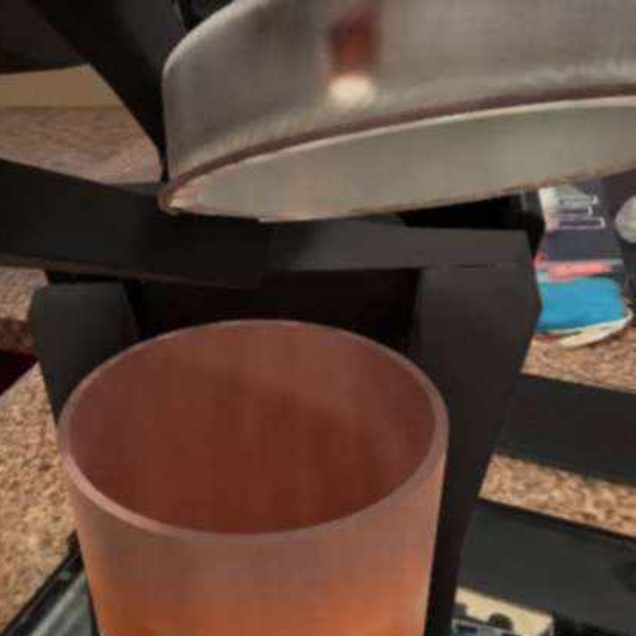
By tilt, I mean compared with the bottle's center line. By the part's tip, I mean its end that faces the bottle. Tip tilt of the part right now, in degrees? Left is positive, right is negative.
-5°
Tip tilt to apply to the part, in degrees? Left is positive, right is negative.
+5°
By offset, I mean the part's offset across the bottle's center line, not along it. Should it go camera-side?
Yes.
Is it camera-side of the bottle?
No.
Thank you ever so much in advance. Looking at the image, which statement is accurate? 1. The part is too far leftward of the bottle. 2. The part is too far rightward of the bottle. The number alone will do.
2
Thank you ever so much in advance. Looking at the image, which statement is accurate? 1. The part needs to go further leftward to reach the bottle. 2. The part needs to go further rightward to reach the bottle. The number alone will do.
1
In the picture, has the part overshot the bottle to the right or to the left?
It has overshot to the right.
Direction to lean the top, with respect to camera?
Toward the camera.
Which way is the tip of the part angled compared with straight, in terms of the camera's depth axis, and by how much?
Toward the camera, 27°
